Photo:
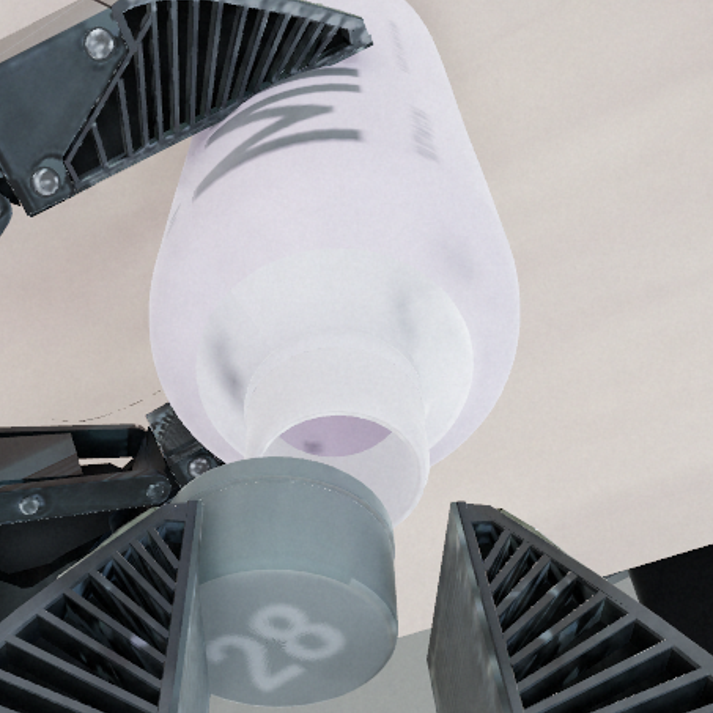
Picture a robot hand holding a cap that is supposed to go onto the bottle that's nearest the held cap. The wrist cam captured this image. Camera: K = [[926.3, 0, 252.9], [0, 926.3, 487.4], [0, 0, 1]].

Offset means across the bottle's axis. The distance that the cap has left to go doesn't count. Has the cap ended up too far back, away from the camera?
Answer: Yes
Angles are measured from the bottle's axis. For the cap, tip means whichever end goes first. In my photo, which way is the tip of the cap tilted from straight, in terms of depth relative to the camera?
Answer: Toward the camera
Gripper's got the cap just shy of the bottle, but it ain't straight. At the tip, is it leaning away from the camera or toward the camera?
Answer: Toward
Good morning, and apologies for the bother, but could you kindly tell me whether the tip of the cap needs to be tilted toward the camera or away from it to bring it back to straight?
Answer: Away
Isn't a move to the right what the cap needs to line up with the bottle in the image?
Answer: Yes
